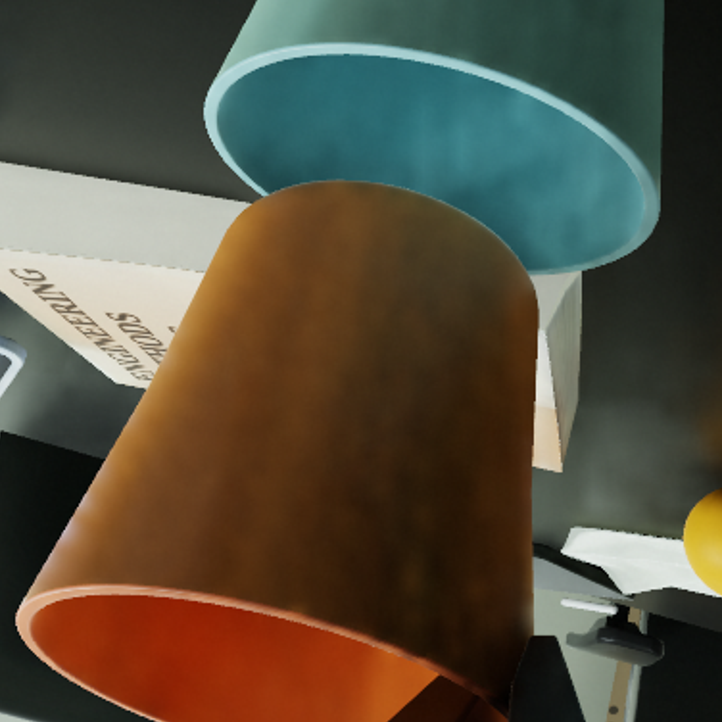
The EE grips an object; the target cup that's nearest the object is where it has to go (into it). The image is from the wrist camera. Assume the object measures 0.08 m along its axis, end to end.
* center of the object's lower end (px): (381, 276)
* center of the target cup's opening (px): (425, 179)
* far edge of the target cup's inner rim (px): (403, 255)
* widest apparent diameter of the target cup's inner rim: 438 px
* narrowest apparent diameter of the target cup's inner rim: 190 px
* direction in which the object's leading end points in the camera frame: [0.22, -0.82, 0.54]
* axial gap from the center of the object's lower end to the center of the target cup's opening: 11.3 mm
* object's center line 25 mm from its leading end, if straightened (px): (347, 402)
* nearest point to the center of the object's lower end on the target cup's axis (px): (409, 238)
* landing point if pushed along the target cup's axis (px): (395, 222)

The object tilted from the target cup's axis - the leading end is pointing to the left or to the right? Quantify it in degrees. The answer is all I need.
0°

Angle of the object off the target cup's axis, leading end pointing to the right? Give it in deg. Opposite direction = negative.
0

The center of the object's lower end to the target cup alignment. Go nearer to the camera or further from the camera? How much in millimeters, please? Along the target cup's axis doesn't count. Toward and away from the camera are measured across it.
21.5 mm nearer

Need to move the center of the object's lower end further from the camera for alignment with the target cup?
no

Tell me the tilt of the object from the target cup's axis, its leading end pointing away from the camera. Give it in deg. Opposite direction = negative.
16

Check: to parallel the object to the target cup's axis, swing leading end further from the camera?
no
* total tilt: 16°
